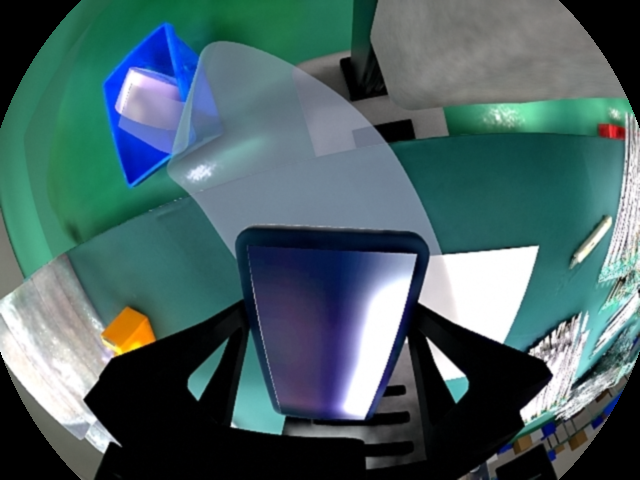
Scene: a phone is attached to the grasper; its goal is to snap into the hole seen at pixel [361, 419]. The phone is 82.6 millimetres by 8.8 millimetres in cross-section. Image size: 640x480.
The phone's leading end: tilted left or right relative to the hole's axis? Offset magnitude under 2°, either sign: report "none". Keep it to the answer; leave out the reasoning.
Left

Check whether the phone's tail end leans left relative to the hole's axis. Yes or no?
No

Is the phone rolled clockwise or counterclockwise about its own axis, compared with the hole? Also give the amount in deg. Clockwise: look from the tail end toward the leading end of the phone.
Counterclockwise, 0.9°

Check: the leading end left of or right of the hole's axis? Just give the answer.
Left

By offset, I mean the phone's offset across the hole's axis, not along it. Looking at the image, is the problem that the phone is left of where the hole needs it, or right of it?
It's left of it.

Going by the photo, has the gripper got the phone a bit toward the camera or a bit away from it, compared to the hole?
A bit away from the camera, 2.8 mm.

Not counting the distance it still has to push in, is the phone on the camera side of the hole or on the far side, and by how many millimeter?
On the far side, 2.8 mm.

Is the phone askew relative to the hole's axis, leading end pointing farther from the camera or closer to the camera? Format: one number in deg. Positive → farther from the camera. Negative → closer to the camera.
0.8

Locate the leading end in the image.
(322, 416)

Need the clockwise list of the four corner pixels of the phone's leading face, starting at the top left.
(281, 407), (365, 414), (365, 421), (279, 415)

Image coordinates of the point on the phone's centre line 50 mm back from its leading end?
(324, 390)

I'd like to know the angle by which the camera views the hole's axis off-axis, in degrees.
23.1°

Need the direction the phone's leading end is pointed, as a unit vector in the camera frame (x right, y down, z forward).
[-0.01, 0.91, 0.40]

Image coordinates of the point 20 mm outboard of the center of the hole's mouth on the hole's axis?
(362, 410)

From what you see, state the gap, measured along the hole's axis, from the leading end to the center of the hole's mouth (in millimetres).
4.0 mm

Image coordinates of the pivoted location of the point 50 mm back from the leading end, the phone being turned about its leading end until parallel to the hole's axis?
(318, 389)

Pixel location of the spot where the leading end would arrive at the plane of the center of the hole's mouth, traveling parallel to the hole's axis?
(323, 418)

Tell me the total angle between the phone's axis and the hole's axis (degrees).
5.0°
